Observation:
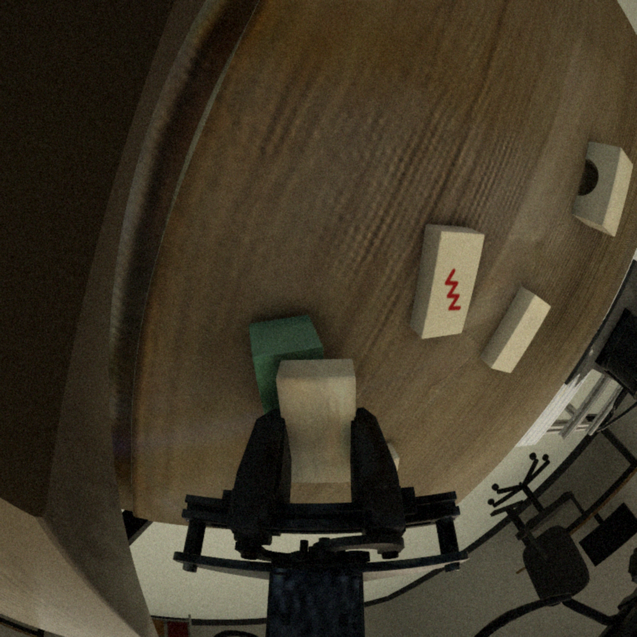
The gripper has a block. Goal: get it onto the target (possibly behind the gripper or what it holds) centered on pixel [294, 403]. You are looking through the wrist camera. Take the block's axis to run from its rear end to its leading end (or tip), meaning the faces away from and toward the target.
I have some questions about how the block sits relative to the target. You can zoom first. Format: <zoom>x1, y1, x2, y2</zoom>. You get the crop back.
<zoom>200, 300, 410, 510</zoom>
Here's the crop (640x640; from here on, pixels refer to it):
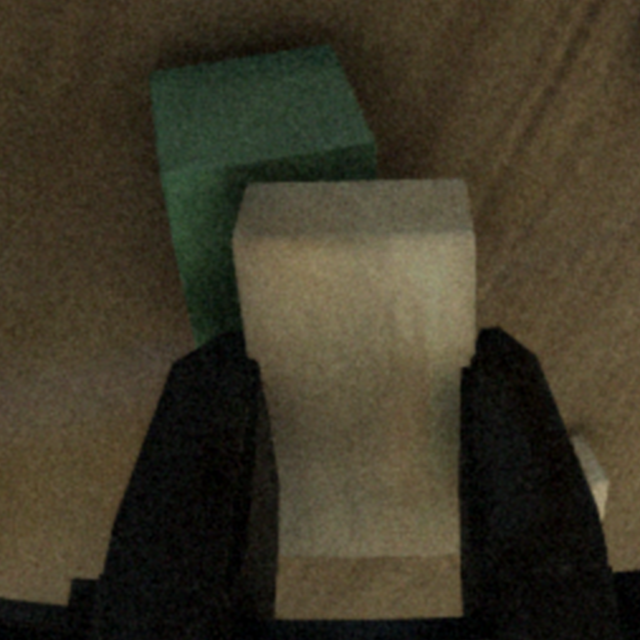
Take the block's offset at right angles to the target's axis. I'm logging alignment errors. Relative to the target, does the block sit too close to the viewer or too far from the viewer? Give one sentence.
It sits too far from the viewer.
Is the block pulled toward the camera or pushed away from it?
pushed
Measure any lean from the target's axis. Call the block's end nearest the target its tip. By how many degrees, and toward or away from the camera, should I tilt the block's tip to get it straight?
12 degrees, toward the camera.
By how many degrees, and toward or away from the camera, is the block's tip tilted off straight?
12 degrees, away from the camera.
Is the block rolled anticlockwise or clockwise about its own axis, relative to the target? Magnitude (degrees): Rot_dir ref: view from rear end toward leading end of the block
0°
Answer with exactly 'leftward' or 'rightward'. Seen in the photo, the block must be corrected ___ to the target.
leftward
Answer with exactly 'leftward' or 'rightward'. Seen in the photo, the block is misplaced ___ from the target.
rightward
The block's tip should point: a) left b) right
a
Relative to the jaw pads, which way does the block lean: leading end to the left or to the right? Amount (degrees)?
0°
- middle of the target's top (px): [288, 316]
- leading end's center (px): [367, 355]
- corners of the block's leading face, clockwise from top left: [245, 181], [470, 173], [466, 489], [285, 493]
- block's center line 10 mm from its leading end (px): [366, 399]
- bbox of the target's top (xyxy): [158, 139, 388, 450]
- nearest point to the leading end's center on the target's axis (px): [302, 366]
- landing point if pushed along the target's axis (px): [350, 306]
